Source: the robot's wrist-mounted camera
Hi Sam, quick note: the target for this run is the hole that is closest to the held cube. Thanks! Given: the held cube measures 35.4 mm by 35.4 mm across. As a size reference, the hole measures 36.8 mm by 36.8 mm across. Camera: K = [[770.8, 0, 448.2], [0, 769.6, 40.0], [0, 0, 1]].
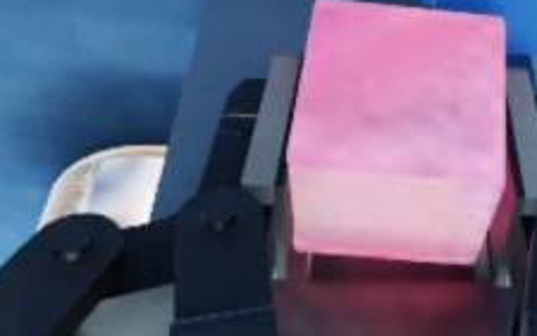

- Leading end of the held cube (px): [391, 177]
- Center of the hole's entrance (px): [398, 202]
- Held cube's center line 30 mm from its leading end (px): [402, 101]
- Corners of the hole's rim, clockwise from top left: [318, 133], [476, 138], [490, 282], [305, 280]
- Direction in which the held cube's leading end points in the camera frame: [-0.12, 0.59, 0.80]
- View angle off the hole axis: 35 deg
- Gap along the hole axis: 9 mm
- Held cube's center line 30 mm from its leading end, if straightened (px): [403, 79]
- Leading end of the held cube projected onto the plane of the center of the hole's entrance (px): [389, 201]

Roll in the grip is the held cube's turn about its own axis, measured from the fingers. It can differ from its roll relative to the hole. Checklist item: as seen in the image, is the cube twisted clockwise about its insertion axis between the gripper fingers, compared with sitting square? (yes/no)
Yes

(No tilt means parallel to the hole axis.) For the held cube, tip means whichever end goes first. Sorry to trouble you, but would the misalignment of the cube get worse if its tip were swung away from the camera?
Yes

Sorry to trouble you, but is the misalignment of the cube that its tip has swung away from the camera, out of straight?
Yes

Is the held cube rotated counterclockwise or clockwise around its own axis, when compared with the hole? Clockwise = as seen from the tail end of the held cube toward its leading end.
Clockwise

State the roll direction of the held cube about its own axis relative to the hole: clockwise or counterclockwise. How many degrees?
Clockwise, 4 deg
